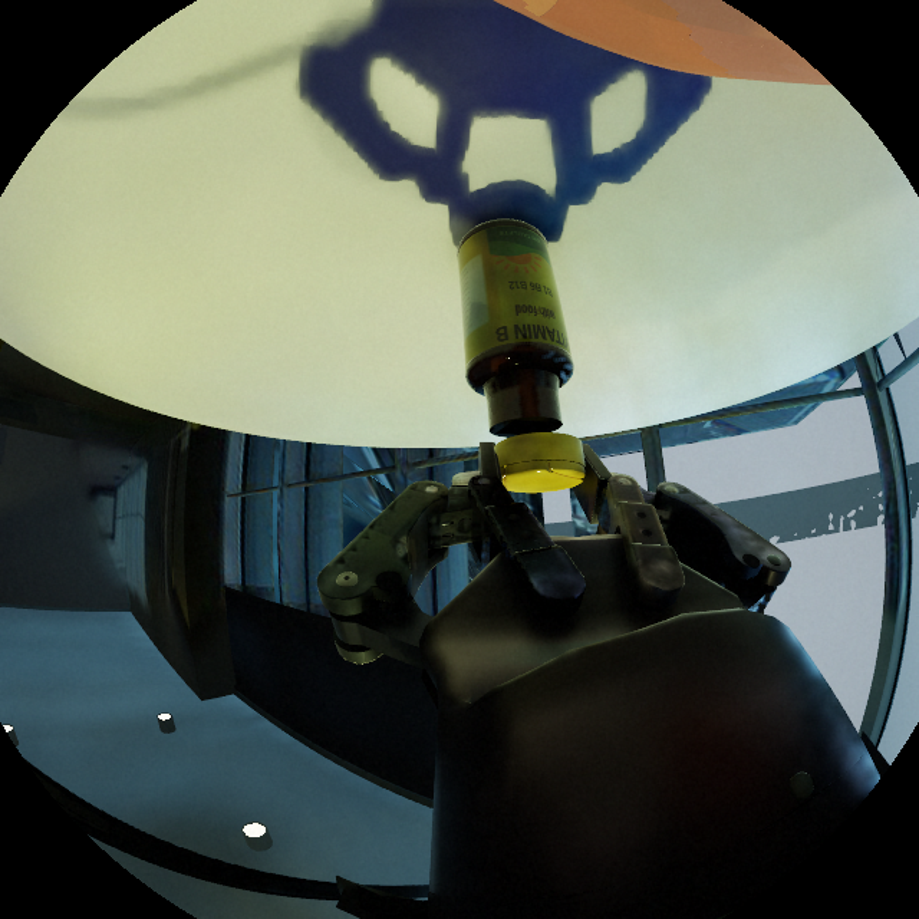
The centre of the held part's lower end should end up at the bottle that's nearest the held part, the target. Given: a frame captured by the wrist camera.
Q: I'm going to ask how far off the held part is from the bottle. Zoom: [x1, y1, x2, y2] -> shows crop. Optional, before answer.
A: [480, 370, 630, 520]
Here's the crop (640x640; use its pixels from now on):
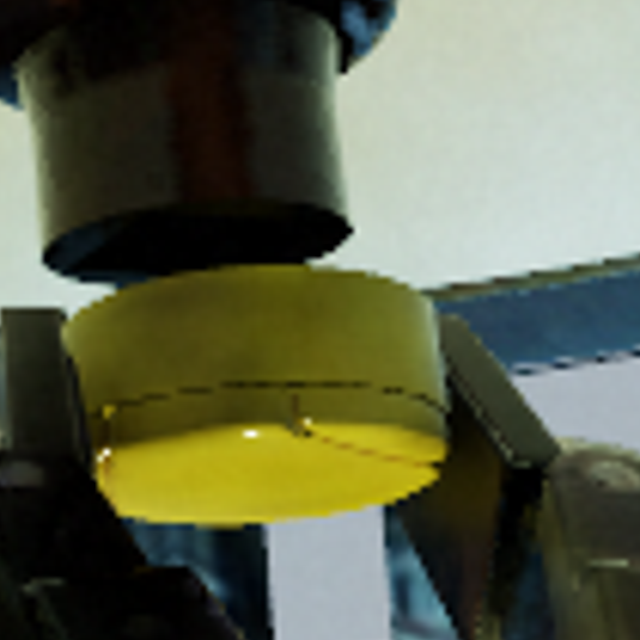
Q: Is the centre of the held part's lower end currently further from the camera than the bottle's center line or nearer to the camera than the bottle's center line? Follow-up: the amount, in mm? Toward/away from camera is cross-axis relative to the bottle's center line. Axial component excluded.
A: Hard to tell from this view: probably between 2.0 mm further and 12.0 mm further. I'd look again from closer, or from another side.
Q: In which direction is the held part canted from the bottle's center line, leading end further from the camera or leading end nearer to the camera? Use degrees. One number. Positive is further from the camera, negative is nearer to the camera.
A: 5
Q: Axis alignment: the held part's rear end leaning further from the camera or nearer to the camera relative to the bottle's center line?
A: nearer
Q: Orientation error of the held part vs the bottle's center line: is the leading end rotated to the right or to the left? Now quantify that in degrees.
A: right, 2°
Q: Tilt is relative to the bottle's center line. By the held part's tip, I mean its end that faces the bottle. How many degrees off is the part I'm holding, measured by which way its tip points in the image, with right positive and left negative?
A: 2°
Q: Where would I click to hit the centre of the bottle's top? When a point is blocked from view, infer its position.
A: [196, 247]
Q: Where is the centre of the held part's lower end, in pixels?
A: [247, 330]
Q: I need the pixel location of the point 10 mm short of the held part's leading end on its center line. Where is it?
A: [253, 424]
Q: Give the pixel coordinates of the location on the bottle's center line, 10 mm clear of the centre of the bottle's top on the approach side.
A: [206, 344]
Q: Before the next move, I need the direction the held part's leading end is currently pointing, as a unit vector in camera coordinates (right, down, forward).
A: [0.00, -0.96, 0.27]
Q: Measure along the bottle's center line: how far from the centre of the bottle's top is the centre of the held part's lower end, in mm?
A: 7.7 mm
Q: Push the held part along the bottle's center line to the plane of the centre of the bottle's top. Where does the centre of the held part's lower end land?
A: [240, 258]
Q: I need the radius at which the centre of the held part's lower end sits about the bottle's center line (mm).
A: 7.6 mm
